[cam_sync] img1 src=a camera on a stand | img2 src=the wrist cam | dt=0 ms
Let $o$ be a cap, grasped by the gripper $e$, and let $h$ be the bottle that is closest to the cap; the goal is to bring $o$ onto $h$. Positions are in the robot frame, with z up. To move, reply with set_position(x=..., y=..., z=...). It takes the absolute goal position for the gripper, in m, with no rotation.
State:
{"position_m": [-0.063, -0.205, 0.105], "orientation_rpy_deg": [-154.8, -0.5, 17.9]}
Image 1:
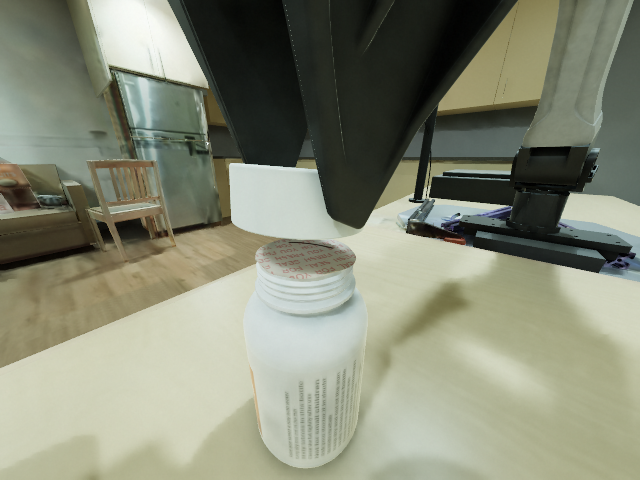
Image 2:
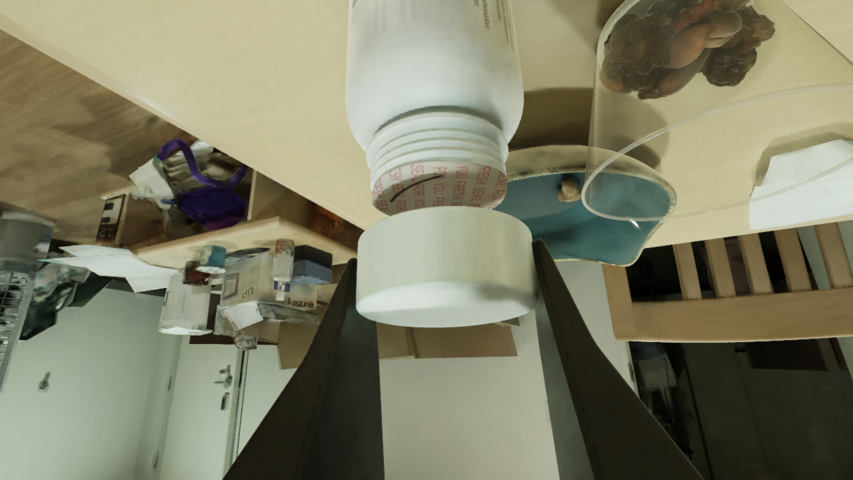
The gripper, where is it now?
[-0.063, -0.205, 0.105]
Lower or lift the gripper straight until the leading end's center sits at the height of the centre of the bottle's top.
set_position(x=-0.063, y=-0.205, z=0.092)
